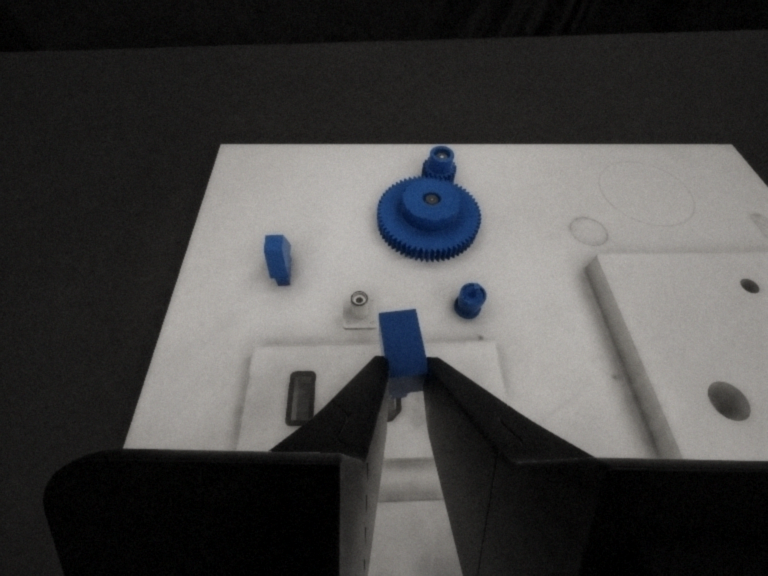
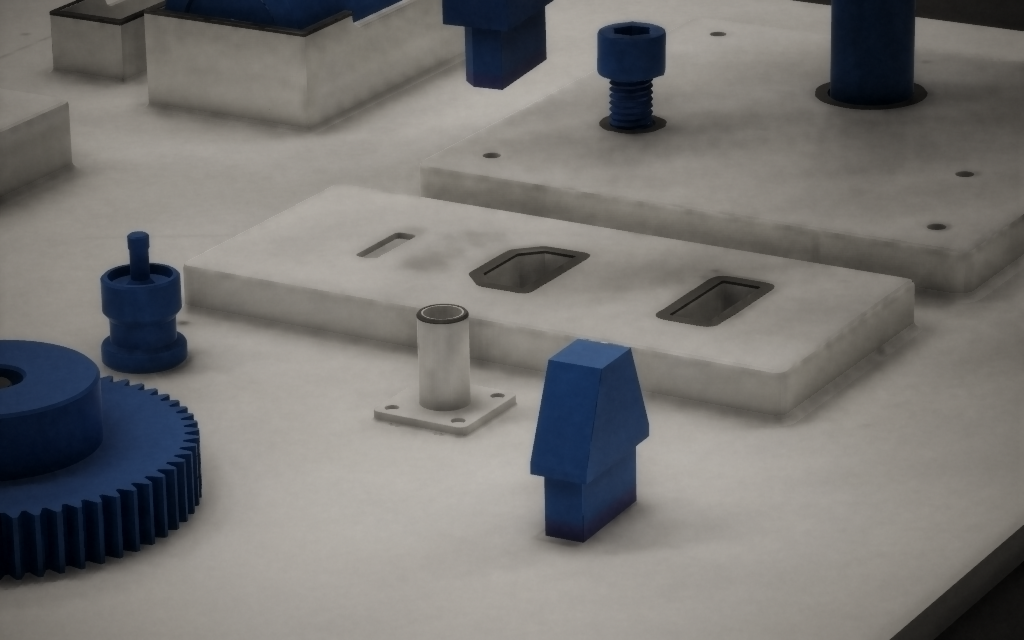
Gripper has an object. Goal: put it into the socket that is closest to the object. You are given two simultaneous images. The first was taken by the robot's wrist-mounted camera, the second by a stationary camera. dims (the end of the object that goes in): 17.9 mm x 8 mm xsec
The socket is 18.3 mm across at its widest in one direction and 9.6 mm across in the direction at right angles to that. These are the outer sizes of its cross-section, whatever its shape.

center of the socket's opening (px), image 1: (384, 394)
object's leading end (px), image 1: (398, 373)
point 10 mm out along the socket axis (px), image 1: (385, 388)
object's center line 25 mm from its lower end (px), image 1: (402, 344)
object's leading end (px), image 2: (503, 72)
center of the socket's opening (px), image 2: (524, 267)
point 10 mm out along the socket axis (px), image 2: (523, 212)
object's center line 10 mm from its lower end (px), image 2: (502, 16)
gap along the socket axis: 33.8 mm
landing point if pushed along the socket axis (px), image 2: (507, 261)
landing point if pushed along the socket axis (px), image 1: (394, 397)
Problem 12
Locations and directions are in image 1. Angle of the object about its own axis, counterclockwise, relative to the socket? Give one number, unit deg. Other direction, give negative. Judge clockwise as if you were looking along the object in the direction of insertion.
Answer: +4
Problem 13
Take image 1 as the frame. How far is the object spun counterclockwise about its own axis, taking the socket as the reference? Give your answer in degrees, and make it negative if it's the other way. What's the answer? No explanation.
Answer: +4
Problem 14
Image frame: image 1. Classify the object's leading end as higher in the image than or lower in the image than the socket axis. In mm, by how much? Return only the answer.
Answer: lower, 1.2 mm
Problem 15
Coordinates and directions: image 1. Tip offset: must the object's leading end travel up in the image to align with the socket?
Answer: yes
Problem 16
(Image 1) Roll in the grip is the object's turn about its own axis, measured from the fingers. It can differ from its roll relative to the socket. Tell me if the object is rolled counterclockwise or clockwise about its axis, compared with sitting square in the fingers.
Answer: counterclockwise
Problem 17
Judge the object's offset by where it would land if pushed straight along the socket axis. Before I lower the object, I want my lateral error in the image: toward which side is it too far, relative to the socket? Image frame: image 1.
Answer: The right.
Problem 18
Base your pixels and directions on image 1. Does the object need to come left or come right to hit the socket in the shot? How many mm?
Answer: Left, 4.2 mm
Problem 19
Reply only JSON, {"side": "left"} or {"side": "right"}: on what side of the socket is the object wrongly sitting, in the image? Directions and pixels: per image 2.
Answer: {"side": "left"}
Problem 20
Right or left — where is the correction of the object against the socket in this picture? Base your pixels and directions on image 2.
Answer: Right
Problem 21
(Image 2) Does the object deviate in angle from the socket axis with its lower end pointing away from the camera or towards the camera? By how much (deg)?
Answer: away, 1 degree
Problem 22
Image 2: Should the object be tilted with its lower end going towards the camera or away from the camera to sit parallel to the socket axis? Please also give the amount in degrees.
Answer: towards, 1 degree
